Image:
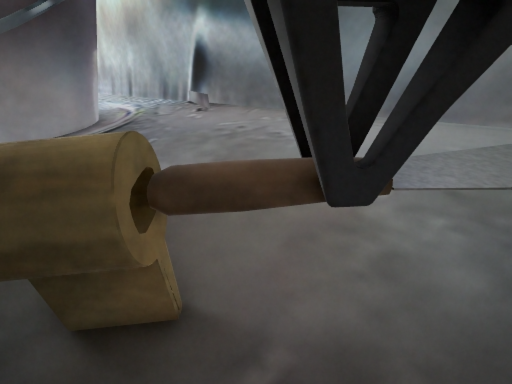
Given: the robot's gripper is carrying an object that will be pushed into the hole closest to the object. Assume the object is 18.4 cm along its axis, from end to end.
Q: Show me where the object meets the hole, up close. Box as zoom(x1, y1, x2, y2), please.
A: zoom(110, 60, 380, 330)
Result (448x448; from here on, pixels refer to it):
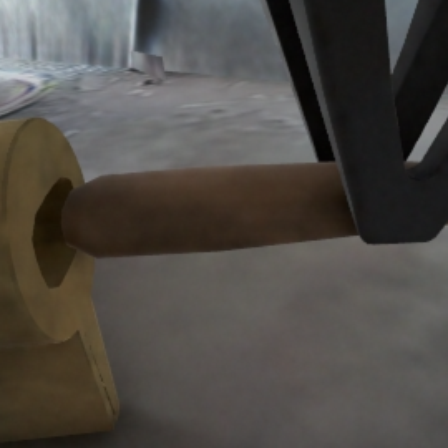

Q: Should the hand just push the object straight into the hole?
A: Not yet. Tilt the object's back end 4.7° closer to the camera, pivoting on its leading end. Shift the object 2.3 mm down in the image and 1.6 mm closer to the camera. Then slide it straight in.

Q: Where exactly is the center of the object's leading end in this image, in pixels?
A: (70, 216)

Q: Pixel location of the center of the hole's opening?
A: (60, 229)

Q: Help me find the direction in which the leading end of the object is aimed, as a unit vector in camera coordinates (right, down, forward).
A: [-0.99, 0.07, -0.11]

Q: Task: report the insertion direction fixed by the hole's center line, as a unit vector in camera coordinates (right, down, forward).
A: [-0.99, 0.10, -0.02]

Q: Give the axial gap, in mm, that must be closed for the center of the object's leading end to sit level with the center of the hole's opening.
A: 1.6 mm

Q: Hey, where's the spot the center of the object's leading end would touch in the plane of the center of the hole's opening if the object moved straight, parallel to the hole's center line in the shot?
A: (62, 217)

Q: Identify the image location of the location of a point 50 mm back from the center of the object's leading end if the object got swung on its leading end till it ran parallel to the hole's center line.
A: (317, 192)
